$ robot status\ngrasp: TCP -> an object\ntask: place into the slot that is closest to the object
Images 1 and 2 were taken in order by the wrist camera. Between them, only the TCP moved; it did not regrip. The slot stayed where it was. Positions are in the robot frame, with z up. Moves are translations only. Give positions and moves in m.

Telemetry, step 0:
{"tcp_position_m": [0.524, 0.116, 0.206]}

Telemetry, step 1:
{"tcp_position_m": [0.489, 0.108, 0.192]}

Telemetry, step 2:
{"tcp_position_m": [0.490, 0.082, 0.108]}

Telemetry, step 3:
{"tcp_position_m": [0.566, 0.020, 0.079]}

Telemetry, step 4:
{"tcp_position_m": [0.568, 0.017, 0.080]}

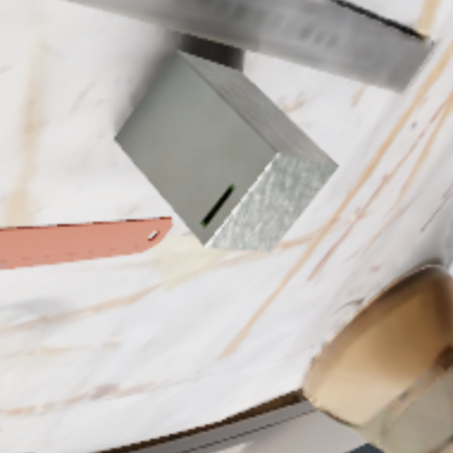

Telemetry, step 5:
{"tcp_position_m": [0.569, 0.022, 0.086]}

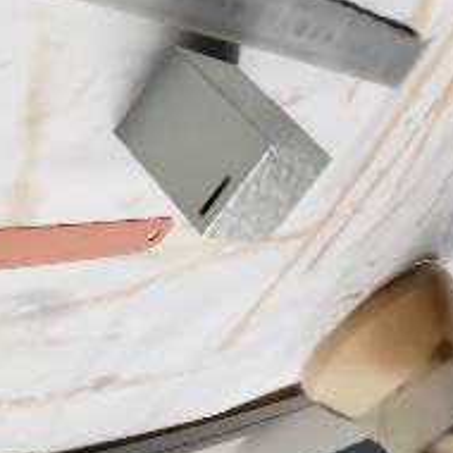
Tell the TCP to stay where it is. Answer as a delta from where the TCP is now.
[0.000, 0.000, 0.000]
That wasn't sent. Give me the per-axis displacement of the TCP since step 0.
[0.045, -0.094, -0.120]
